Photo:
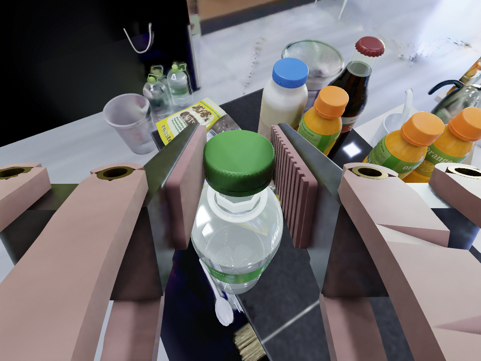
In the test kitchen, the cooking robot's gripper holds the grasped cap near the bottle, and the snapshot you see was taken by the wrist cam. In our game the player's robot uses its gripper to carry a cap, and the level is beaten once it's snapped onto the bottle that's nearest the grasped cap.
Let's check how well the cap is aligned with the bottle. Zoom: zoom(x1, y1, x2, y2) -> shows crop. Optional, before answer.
zoom(180, 140, 300, 260)
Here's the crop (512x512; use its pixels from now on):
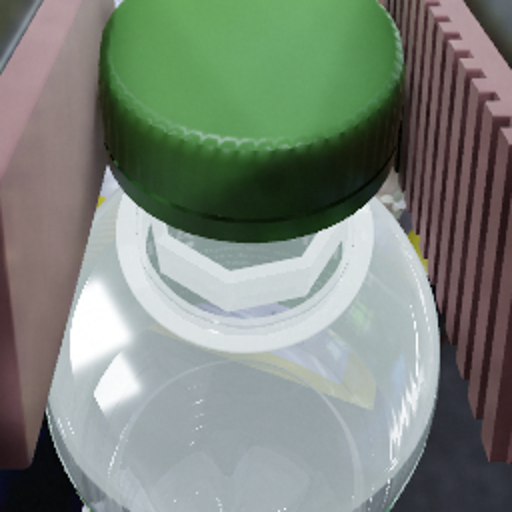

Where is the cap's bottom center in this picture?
[250, 131]

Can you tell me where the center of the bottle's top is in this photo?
[246, 186]

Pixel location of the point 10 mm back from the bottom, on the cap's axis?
[251, 53]

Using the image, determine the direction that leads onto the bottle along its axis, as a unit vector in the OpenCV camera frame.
[-0.03, 0.49, 0.87]

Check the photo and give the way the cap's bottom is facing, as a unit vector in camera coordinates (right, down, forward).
[-0.02, 0.70, 0.72]

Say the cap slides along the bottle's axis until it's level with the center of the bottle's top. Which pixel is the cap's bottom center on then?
[247, 201]

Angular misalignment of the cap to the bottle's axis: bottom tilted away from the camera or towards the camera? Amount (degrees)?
Towards, 15 degrees

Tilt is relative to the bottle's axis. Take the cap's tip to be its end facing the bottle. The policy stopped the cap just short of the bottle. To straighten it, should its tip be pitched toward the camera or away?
Its tip should be pitched away from the camera.

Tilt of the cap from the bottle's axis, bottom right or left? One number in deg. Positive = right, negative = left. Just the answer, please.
1
